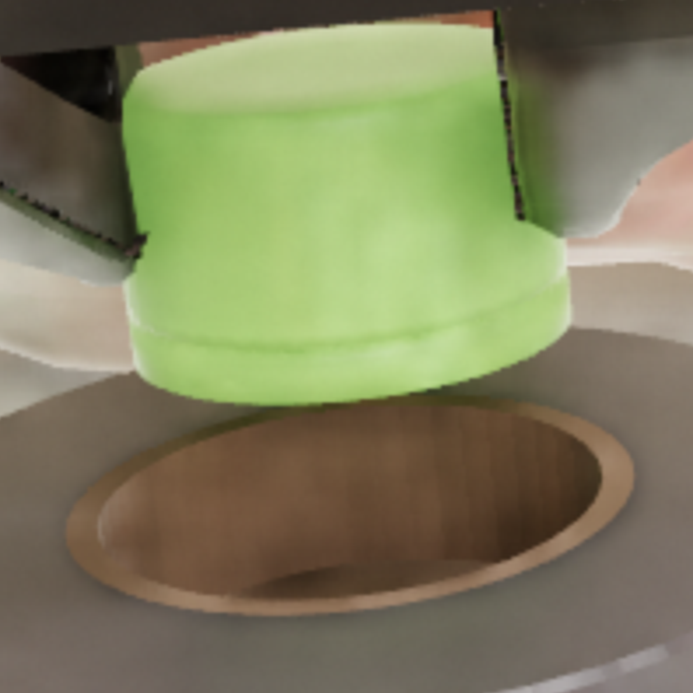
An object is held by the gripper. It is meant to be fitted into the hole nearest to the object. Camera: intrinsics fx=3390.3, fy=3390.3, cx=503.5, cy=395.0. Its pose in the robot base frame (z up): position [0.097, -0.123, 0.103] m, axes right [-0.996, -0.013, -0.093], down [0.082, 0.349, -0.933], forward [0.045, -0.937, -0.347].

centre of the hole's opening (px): (350, 495)
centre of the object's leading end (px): (353, 341)
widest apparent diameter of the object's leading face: 439 px
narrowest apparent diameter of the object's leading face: 125 px
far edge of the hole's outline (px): (340, 408)
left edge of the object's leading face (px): (135, 366)
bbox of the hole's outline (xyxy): [97, 404, 600, 600]
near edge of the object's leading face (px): (362, 407)
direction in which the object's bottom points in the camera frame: [0.10, 0.95, 0.30]
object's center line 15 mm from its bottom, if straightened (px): (329, 127)
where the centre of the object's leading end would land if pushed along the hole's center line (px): (361, 406)

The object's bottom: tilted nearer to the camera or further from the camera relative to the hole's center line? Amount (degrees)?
nearer, 3 degrees

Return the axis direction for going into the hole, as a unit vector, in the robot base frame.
[0.00, 0.00, -1.00]

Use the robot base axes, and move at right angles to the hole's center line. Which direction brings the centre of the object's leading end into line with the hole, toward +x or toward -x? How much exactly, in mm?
-x, 0.1 mm

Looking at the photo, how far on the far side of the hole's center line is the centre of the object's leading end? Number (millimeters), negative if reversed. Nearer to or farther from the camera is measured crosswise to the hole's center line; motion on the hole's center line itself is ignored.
+16.1

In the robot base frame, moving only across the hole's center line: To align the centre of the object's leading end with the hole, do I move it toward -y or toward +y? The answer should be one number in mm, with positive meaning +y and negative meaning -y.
+16.1

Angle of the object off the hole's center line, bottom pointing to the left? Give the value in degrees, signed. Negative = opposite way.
0

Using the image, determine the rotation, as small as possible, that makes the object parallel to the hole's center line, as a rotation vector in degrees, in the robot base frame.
[-3, 0, 0]

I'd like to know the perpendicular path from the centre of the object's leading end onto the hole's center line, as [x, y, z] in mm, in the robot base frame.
[-0.1, 16.1, 0.0]
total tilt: 3 degrees
